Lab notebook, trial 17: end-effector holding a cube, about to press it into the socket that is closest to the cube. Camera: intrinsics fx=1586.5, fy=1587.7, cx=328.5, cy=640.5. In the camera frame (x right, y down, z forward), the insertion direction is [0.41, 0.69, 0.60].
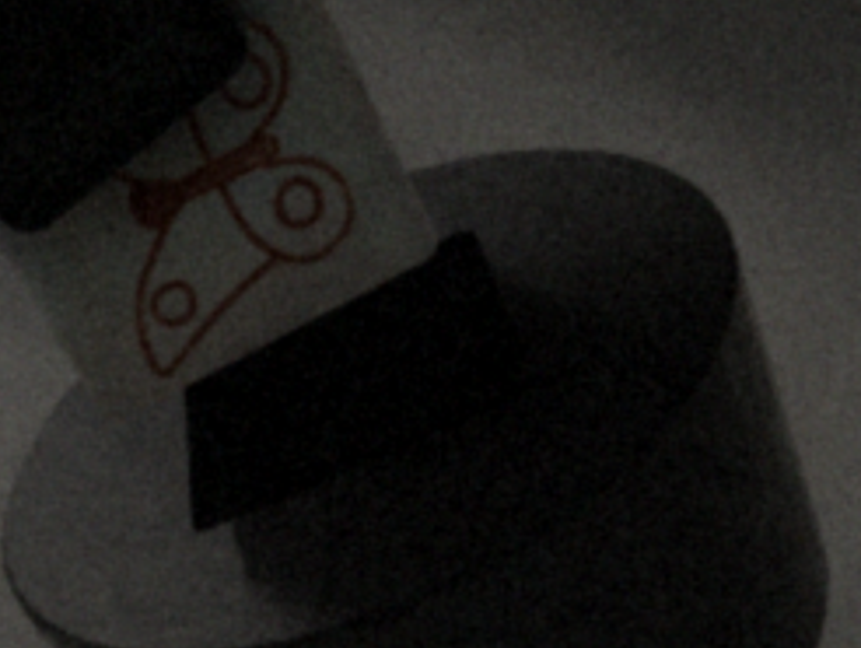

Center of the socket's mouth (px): [341, 371]
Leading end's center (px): [256, 282]
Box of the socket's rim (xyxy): [183, 224, 538, 538]
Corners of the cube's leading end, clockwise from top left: [103, 305], [380, 154], [445, 254], [110, 433]
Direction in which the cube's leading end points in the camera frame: [0.44, 0.73, 0.52]
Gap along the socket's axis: 11.4 mm
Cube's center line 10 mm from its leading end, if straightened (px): [204, 183]
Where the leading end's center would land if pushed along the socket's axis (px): [310, 385]
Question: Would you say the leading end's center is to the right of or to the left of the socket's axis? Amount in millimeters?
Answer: Left, 3.1 mm
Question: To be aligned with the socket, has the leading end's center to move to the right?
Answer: Yes
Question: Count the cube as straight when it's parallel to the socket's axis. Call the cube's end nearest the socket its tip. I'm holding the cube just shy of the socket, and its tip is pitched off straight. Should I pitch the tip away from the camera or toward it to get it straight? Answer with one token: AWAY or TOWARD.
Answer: AWAY
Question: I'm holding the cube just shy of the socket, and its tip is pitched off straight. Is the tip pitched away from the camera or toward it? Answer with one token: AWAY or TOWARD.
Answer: TOWARD
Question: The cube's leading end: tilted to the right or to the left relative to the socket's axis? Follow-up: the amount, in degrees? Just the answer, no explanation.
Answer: Right, 1.1°
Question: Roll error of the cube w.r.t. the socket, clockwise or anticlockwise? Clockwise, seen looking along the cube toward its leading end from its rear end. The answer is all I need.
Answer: Anticlockwise
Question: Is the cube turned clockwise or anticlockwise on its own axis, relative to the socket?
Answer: Anticlockwise
